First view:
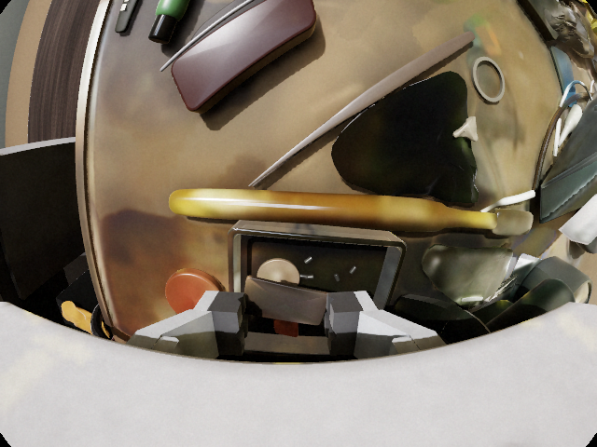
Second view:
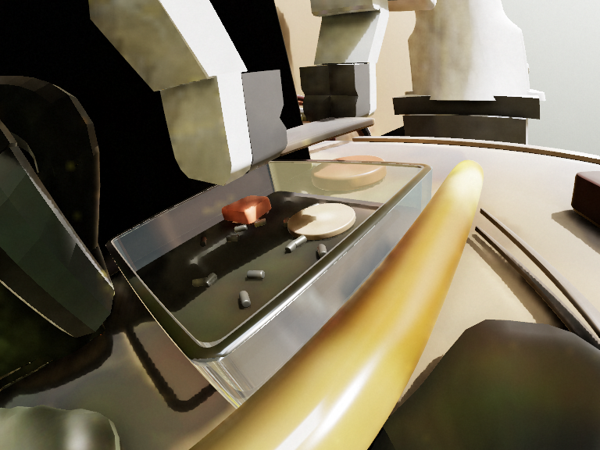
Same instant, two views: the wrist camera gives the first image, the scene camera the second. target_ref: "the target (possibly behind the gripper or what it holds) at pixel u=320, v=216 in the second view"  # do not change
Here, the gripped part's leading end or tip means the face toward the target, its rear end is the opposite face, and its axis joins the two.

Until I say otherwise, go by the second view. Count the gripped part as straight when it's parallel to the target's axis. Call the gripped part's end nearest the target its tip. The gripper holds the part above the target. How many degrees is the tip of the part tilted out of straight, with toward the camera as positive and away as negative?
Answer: -2°
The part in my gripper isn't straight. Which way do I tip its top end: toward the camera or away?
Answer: Away from the camera.
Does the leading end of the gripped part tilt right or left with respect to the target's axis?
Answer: Left
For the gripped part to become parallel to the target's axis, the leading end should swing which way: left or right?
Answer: Right
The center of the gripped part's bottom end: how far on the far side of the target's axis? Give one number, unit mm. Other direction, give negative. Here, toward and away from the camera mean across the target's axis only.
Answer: -6
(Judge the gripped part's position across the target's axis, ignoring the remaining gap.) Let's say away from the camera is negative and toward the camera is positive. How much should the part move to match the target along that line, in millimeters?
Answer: -6 mm
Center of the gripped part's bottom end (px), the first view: (285, 300)
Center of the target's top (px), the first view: (278, 278)
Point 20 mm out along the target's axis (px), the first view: (276, 305)
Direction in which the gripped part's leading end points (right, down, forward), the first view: [-0.04, -0.28, 0.96]
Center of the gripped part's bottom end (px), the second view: (312, 136)
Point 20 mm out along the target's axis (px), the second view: (306, 149)
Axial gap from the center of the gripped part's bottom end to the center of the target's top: 24 mm
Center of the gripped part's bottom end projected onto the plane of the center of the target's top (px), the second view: (329, 225)
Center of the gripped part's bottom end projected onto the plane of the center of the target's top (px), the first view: (286, 268)
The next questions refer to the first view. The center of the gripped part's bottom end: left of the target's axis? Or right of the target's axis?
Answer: Right
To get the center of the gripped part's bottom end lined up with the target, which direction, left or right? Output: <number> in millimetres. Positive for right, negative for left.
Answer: -4
